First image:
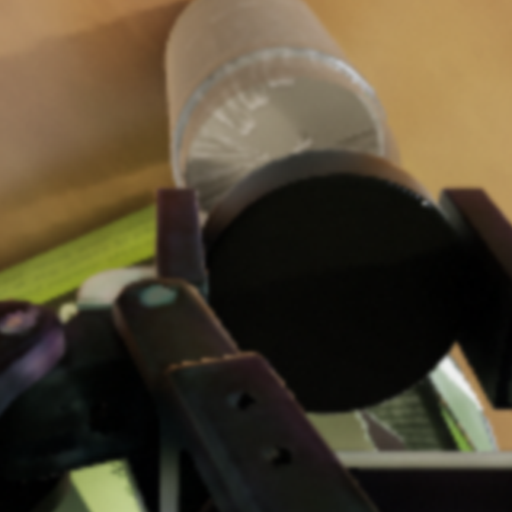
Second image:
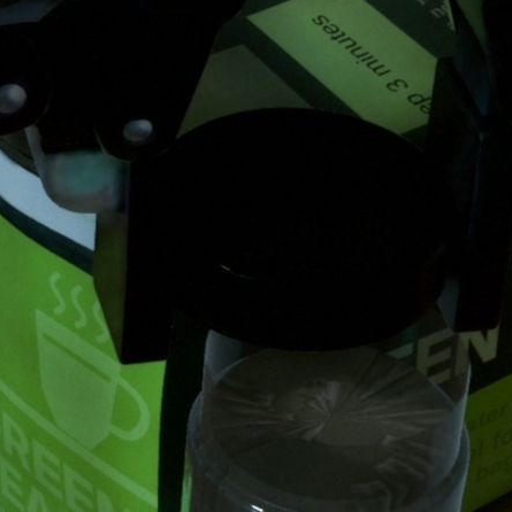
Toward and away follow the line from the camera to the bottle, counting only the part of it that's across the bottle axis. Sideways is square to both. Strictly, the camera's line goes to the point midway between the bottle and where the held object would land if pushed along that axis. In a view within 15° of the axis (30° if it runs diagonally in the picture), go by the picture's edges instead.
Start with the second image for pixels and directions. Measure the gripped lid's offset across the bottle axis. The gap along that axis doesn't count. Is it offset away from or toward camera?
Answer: Away
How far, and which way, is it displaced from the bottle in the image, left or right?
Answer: 7.9 mm left
